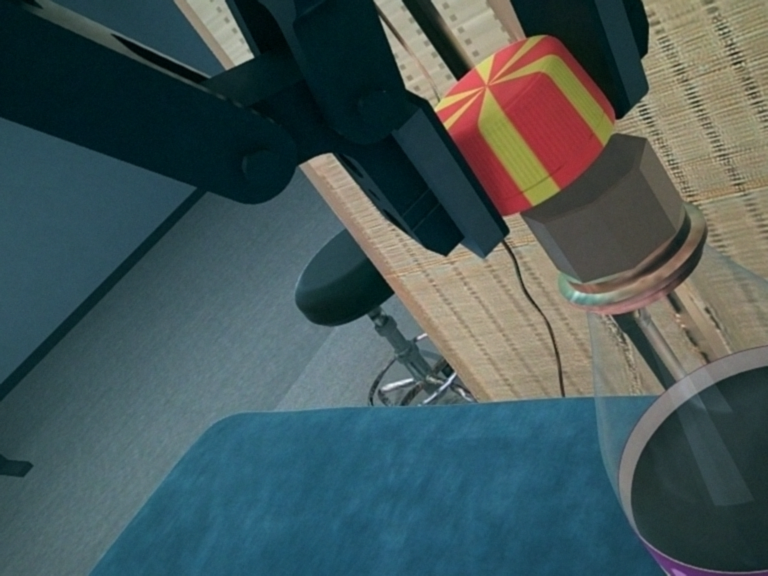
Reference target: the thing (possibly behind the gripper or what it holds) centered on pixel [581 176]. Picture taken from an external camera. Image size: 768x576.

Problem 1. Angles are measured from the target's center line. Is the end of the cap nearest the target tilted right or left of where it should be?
right
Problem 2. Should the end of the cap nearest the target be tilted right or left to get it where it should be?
left
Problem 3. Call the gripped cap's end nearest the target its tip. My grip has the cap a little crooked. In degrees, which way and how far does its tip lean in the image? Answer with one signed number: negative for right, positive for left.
-3°
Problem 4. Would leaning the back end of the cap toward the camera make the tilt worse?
Yes
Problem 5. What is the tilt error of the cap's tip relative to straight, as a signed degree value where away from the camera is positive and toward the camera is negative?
+4°
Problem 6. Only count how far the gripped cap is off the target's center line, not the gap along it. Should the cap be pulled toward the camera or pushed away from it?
pulled
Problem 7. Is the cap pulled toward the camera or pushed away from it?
pushed
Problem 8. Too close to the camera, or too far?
Too far.
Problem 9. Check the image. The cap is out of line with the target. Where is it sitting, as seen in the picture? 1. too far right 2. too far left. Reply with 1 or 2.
2
